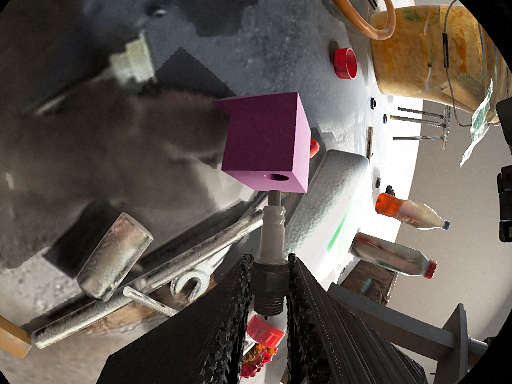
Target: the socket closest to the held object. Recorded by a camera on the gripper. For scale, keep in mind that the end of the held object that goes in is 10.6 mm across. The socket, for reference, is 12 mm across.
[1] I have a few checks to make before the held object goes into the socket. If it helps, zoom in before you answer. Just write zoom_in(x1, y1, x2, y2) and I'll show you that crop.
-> zoom_in(210, 150, 350, 290)
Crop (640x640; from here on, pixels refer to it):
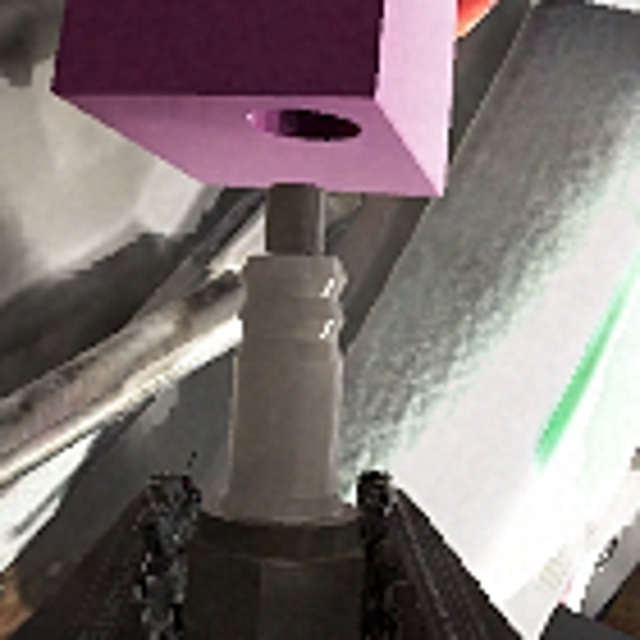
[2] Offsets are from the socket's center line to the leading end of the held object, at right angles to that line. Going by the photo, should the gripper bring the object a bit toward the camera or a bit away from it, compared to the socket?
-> A bit away from the camera, 4.6 mm.
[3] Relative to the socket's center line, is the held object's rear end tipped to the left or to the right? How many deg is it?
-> right, 4°
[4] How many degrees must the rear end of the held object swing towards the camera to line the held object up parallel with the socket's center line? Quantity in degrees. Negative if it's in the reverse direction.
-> +5
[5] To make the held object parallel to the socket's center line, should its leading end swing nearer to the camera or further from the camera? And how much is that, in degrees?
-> further, 5°
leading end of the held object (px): [296, 185]
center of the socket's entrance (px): [305, 125]
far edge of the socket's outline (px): [303, 139]
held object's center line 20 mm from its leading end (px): [287, 388]
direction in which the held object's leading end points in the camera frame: [0.05, -0.99, 0.10]
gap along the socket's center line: 7.4 mm
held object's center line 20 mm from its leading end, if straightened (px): [271, 388]
